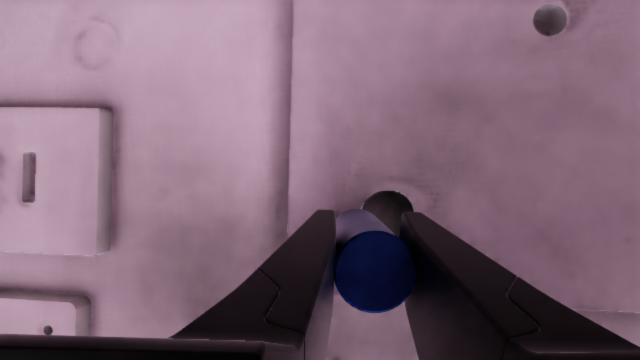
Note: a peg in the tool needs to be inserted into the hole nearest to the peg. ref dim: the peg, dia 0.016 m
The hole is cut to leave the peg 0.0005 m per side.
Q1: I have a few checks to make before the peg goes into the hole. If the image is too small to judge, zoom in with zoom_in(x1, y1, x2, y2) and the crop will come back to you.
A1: zoom_in(240, 140, 460, 360)
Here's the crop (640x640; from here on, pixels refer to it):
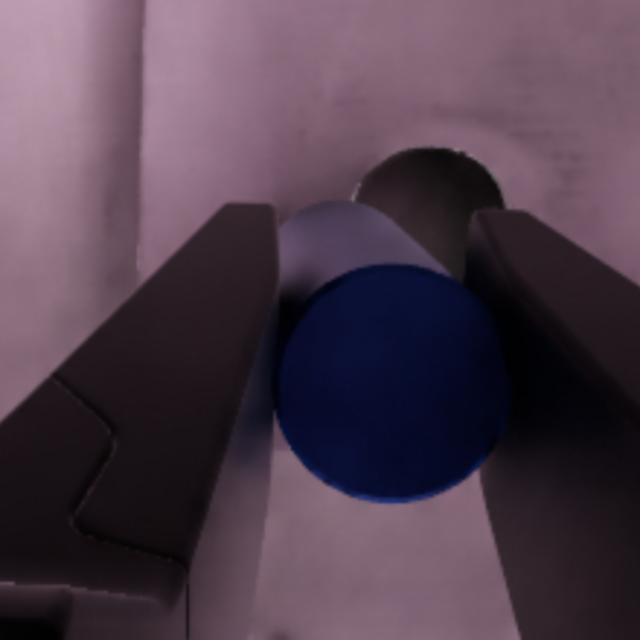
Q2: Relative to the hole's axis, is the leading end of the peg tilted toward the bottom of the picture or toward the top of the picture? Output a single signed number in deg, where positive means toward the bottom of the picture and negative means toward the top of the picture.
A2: -1
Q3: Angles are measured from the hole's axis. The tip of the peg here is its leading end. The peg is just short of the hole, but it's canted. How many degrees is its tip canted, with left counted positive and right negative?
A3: +7°
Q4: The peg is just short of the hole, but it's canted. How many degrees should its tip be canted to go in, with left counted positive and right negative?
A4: -7°
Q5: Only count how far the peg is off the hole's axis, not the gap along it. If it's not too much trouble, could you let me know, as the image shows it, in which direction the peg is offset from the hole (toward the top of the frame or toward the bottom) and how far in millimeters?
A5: Toward the bottom of the frame, 4.7 mm
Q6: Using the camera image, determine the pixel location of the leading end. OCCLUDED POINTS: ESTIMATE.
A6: (338, 278)
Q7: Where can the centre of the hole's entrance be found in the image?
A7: (430, 230)
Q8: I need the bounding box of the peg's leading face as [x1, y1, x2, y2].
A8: [260, 199, 417, 356]
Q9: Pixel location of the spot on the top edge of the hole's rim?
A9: (430, 146)
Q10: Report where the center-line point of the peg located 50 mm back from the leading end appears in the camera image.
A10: (393, 385)
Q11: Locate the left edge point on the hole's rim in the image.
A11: (346, 229)
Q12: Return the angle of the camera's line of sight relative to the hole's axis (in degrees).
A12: 5°
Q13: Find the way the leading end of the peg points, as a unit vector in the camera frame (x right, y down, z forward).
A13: [0.00, -0.03, 1.00]
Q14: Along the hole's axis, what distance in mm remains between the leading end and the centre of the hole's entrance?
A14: Can't tell exactly from nearly end-on: about 0 to 6 mm. A look from the side would help.
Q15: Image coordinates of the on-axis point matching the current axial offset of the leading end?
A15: (431, 232)
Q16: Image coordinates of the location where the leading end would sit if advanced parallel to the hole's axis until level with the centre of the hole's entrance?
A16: (339, 275)
